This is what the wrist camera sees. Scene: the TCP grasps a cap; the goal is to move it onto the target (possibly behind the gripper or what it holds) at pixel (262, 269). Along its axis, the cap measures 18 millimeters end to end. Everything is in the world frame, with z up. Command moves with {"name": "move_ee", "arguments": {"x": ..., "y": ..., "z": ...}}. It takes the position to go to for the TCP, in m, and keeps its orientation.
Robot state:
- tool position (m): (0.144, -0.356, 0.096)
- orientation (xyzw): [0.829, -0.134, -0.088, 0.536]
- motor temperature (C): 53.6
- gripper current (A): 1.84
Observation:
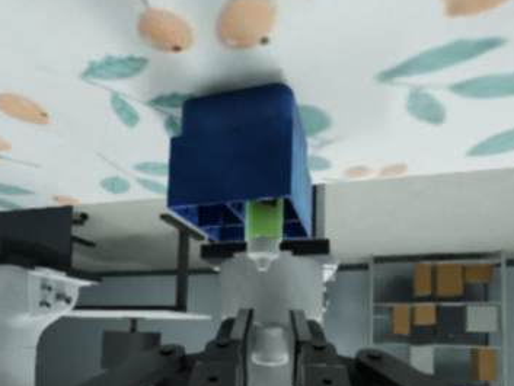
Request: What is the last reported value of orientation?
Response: [0.829, -0.134, -0.088, 0.536]
